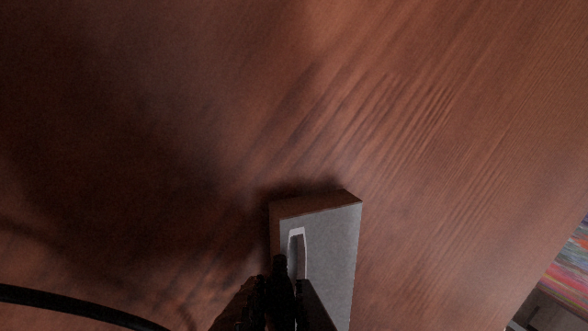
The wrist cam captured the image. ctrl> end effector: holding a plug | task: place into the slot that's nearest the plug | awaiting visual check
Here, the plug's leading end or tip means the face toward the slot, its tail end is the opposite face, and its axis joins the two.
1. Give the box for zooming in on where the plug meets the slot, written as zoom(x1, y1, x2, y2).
zoom(200, 151, 380, 331)
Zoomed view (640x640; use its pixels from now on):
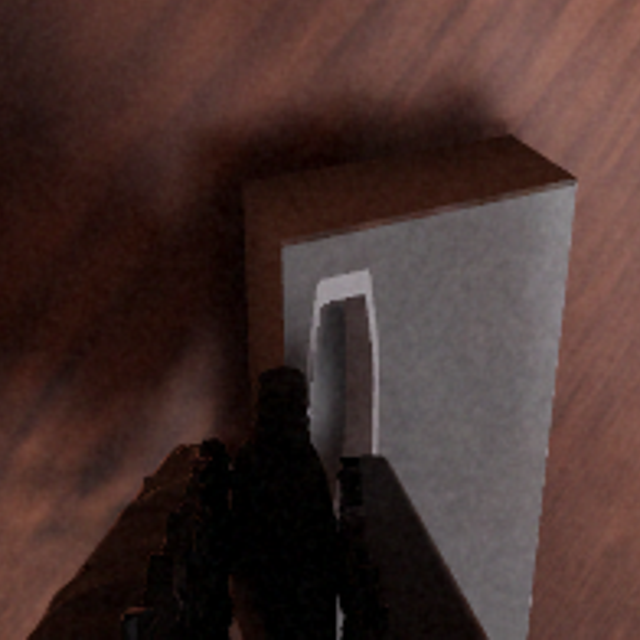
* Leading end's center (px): (261, 516)
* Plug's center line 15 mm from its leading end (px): (304, 614)
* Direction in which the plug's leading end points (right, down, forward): [-0.38, -0.11, 0.92]
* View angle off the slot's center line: 49°
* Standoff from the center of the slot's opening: 0.4 cm
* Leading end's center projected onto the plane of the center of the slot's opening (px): (251, 489)
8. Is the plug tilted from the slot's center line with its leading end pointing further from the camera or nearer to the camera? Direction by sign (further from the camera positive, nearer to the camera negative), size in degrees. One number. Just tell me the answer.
+10
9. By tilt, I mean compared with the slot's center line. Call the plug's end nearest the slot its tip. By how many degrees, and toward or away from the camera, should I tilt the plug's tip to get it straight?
10 degrees, toward the camera.
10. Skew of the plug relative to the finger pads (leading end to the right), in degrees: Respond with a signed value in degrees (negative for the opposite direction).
-22
